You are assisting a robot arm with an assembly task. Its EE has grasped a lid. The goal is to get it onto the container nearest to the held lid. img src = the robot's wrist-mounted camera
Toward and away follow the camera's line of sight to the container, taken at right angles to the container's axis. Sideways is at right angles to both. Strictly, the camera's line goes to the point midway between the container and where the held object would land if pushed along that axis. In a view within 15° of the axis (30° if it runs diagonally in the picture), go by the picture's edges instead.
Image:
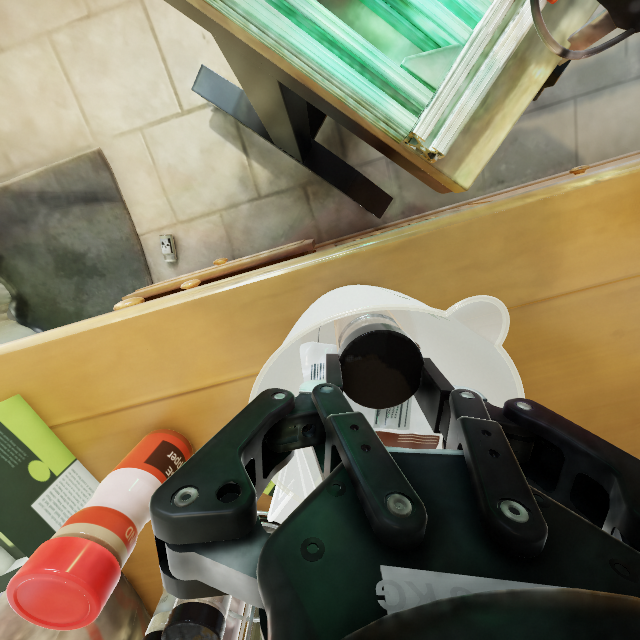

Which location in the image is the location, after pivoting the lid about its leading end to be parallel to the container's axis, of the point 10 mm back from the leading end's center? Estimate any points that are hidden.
(380, 370)
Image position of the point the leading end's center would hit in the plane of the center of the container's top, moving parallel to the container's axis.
(372, 349)
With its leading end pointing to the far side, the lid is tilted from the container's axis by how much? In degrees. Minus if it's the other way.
1
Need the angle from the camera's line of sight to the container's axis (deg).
25°
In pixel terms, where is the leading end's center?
(377, 361)
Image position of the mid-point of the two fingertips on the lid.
(376, 369)
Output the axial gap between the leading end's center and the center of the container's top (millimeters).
16.7 mm
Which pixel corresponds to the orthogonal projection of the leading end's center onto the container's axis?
(377, 360)
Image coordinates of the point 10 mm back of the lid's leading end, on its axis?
(380, 369)
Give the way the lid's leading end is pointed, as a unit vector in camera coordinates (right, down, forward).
[0.02, -0.28, 0.96]
